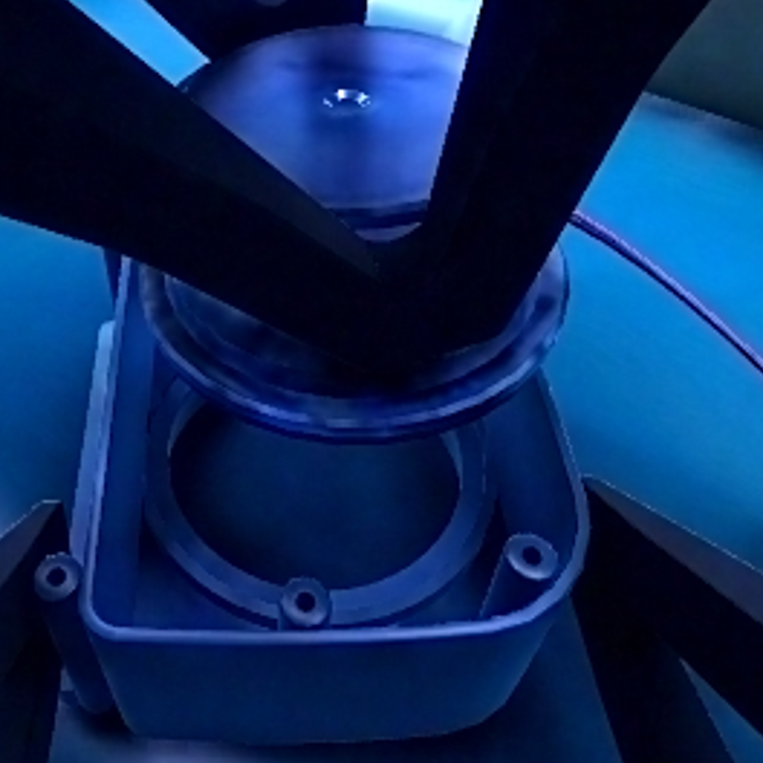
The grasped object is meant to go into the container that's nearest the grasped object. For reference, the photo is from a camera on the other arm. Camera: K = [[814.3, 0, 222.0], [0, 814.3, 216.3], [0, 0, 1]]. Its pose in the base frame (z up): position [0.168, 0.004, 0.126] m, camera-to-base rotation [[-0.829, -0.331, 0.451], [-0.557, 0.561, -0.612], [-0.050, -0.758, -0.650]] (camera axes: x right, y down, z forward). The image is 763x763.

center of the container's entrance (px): [320, 349]
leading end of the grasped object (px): [345, 275]
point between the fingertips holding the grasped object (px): [359, 192]
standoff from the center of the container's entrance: 14.4 mm
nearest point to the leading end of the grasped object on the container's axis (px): [323, 276]
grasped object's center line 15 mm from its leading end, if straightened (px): [352, 184]
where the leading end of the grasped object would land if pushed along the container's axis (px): [340, 348]
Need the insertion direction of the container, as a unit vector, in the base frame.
[0.00, 0.00, -1.00]
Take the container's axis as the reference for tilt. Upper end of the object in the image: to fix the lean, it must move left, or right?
right
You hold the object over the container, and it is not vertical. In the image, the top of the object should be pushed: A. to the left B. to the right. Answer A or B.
B
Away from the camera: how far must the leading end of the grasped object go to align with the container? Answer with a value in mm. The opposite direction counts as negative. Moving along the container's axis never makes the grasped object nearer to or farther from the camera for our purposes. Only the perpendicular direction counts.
-0.5
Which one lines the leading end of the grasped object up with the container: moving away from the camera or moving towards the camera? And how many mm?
0.5 mm towards
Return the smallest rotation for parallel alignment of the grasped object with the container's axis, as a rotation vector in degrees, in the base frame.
[0, -3, 0]
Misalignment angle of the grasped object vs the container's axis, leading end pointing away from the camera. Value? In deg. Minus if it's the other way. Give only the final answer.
-1
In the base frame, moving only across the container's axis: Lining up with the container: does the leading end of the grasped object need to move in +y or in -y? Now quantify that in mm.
1.7 mm +y
